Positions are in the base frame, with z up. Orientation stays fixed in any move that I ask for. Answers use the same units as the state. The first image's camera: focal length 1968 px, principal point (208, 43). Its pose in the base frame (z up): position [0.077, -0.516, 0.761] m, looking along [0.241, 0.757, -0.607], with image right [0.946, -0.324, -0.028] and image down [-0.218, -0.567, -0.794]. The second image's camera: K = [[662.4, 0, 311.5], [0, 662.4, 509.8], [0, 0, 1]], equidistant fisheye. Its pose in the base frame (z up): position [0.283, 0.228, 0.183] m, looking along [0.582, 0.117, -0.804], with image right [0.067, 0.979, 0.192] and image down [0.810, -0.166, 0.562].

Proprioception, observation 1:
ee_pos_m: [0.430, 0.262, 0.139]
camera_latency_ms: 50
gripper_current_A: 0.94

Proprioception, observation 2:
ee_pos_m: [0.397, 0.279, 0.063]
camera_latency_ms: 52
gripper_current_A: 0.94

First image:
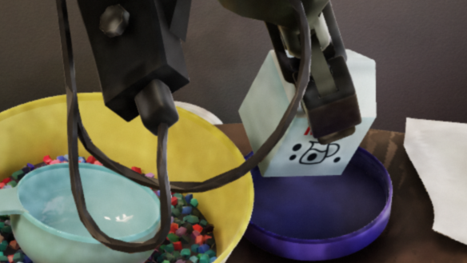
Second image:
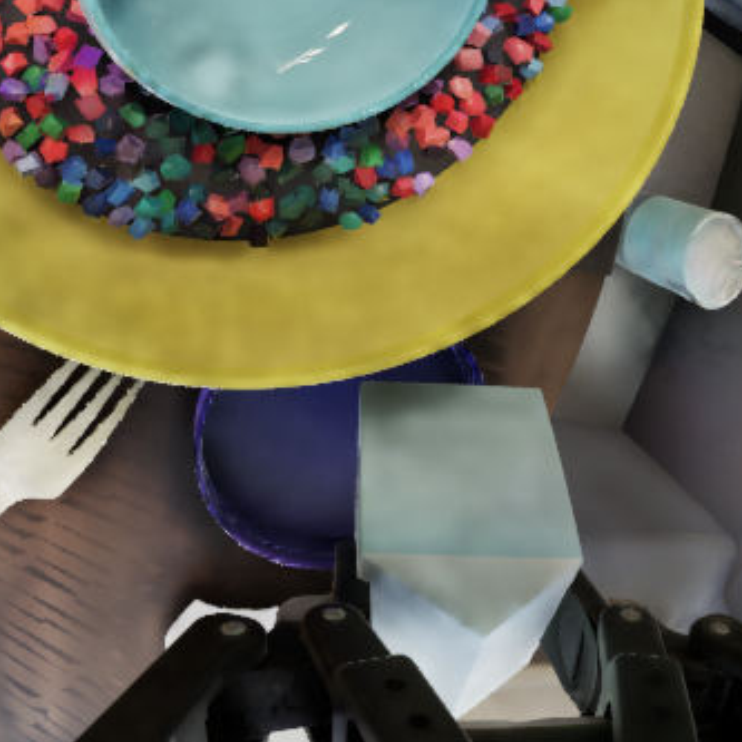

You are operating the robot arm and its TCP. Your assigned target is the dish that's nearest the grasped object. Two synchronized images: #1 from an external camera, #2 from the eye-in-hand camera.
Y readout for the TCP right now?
0.279

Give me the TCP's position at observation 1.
[0.430, 0.262, 0.139]

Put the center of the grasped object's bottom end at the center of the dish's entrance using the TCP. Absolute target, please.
[0.401, 0.255, 0.049]
